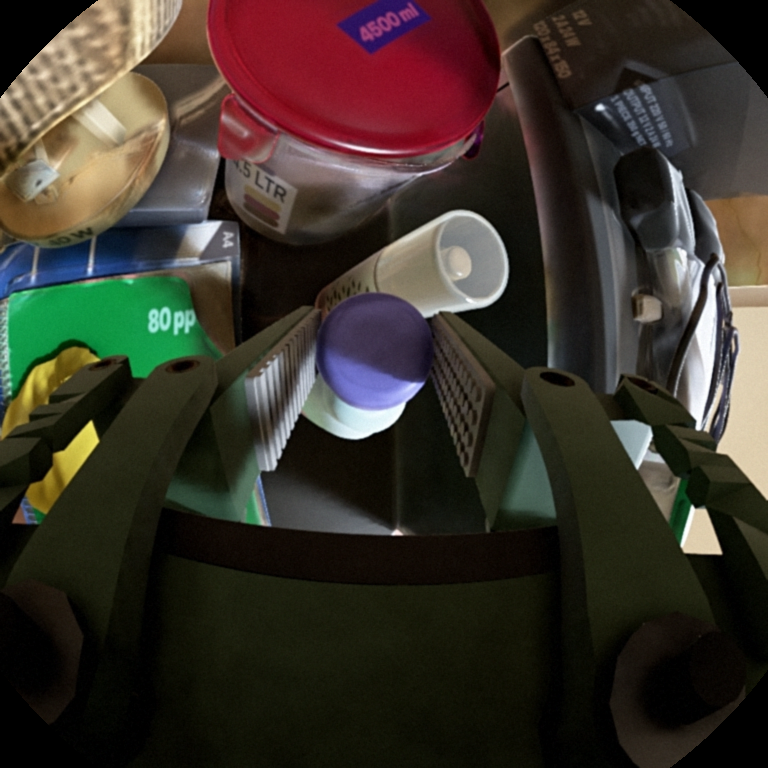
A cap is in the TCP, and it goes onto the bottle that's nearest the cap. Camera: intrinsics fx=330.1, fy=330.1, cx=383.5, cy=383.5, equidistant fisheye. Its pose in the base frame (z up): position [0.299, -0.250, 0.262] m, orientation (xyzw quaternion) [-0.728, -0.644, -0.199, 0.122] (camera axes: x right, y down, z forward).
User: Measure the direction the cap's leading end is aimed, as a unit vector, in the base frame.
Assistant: [0.30, 0.36, -0.88]
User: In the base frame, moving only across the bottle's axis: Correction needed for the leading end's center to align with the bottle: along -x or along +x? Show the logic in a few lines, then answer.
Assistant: Move down in the image ≈ 14.8 mm, along [0.97, -0.25, 0.00]
Move farther from the camera ≈ 10.4 mm, along [0.25, 0.97, 0.00]
x: 14.8 × 0.97 + 10.4 × 0.25 = 17.0 mm
So: +x
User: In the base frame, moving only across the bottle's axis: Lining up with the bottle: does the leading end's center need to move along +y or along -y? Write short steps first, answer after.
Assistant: Move down in the image ≈ 14.8 mm, along [0.97, -0.25, 0.00]
Move farther from the camera ≈ 10.4 mm, along [0.25, 0.97, 0.00]
y: 14.8 × -0.25 + 10.4 × 0.97 = 6.4 mm
So: +y
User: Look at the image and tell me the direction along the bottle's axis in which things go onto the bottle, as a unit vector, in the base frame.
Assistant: [0.00, 0.00, -1.00]
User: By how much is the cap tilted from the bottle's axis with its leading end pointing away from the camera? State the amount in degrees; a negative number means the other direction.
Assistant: +26
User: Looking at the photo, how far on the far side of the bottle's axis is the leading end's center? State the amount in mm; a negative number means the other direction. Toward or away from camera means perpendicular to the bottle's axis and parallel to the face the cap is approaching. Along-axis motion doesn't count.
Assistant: -10.4
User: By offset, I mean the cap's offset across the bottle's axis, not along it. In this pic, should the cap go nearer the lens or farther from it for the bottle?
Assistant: Farther
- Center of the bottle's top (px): (371, 392)
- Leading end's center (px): (374, 356)
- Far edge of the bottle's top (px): (407, 396)
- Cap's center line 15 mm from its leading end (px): (374, 345)
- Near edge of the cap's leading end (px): (319, 354)
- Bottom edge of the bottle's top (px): (365, 433)
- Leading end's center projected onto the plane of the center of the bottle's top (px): (354, 356)
